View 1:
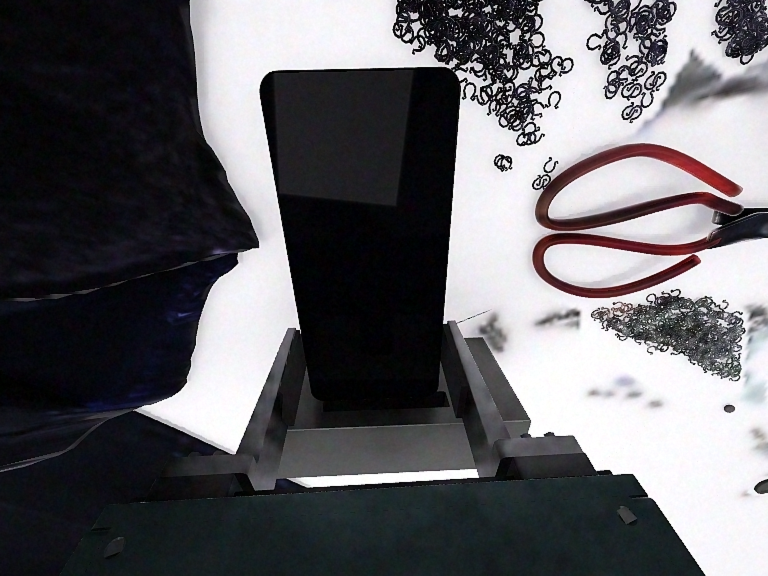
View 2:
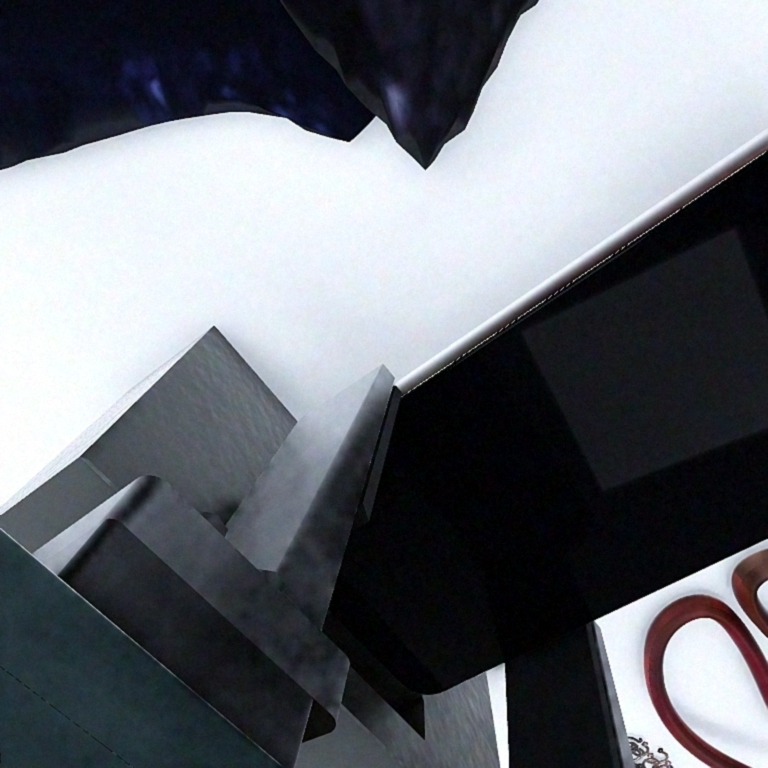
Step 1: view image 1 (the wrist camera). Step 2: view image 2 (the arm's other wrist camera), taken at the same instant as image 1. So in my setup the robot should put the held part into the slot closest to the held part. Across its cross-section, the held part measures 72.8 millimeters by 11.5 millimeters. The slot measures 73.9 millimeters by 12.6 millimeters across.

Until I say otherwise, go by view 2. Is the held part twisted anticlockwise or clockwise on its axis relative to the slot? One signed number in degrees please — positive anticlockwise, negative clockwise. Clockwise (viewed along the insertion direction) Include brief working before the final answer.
Across its leading end, its midline runs from x=245, y=507 to x=413, y=678
Matched to the slot, that would run from x=244, y=509 to x=413, y=676
So it's rolled about 1° clockwise
Answer: -1
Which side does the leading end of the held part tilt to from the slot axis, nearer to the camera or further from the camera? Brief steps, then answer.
If it were straight, the held part would be seen about 61° from end-on
It's seen about 58° from end-on
Its tail end leans 61 - 58 = 3° nearer to the camera, so its leading end points further from the camera
Answer: Further
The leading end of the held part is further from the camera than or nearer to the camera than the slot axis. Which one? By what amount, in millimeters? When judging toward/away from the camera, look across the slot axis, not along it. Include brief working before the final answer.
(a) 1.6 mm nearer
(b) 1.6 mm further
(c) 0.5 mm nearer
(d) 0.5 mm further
View 2: leading end at x=334, y=598, slot at x=339, y=631
View 1: leading end at x=375, y=392, slot at x=384, y=401
Let g be the gap along the axis, d the offset away from view 2's camera, and s the offset downward in view 2
s ≈ -7.7 mm
In view 2 it looks 2.1 mm out along the axis: 0.87 g + 0.5 d + 0.01 s = 2.1
In view 1 it looks -5.7 mm across the axis (right is positive): 0.53 d + 0.85 s = -5.7
Solving: g = 1.6 mm, d = 1.6 mm
Answer: b
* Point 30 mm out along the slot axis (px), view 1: x=385, y=359
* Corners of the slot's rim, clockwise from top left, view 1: x=322, y=395, x=445, y=391, x=450, y=407, x=319, y=412
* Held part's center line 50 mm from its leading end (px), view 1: x=372, y=321
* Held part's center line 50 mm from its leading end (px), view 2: x=501, y=503
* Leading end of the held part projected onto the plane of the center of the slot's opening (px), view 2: x=329, y=600
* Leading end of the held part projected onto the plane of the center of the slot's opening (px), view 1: x=375, y=394
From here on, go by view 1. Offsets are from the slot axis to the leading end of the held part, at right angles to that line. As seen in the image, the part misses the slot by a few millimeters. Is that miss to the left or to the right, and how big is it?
To the left, 5.6 mm
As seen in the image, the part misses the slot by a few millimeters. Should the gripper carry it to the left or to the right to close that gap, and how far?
To the right, 5.6 mm
